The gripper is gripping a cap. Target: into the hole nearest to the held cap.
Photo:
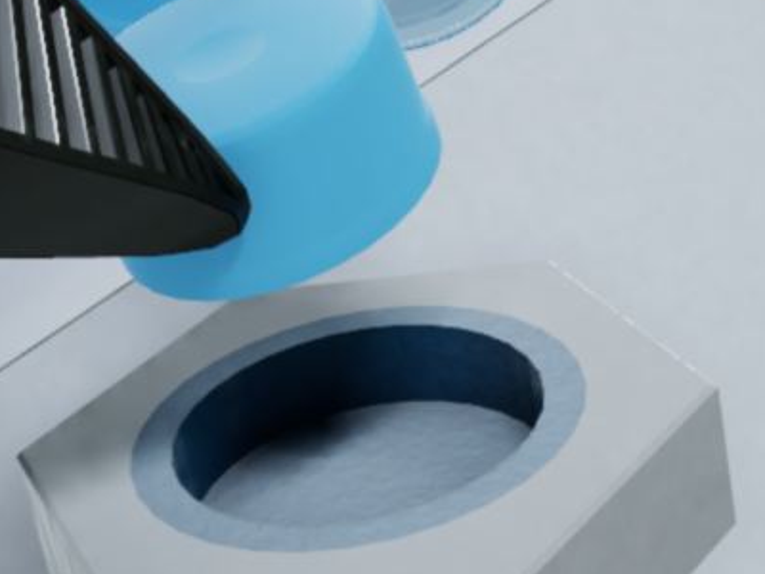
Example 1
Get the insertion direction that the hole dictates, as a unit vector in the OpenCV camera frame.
[0.16, 0.90, 0.41]
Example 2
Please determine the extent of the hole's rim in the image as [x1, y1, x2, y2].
[172, 325, 542, 526]
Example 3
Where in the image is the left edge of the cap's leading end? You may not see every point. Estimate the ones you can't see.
[118, 248]
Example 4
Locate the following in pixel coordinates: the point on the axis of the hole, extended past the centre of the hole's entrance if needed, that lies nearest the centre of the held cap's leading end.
[308, 187]
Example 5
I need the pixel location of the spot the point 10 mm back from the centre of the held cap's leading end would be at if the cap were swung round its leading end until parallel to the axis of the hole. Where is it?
[258, 95]
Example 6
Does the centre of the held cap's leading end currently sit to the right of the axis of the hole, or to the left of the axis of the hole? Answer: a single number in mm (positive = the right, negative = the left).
-2.9
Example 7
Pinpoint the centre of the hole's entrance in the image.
[357, 417]
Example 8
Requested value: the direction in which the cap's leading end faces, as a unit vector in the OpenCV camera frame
[0.30, 0.78, 0.54]
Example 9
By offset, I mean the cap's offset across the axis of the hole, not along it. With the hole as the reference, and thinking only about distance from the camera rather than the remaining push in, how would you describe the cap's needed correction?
Closer to the camera
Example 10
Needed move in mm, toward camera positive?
1.1 mm
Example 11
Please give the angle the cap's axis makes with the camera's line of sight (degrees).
59
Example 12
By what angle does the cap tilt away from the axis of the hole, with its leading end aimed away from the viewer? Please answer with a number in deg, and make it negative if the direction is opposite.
9
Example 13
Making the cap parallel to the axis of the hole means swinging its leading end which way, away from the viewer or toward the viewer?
toward
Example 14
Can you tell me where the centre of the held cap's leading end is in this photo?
[279, 188]
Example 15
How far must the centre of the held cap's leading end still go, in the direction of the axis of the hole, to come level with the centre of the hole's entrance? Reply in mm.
26.4 mm
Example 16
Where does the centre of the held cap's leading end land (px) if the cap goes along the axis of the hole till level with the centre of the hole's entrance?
[329, 418]
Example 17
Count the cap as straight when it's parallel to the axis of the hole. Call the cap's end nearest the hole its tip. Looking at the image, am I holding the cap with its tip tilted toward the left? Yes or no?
No
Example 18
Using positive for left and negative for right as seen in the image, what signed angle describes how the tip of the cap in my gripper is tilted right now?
-10°
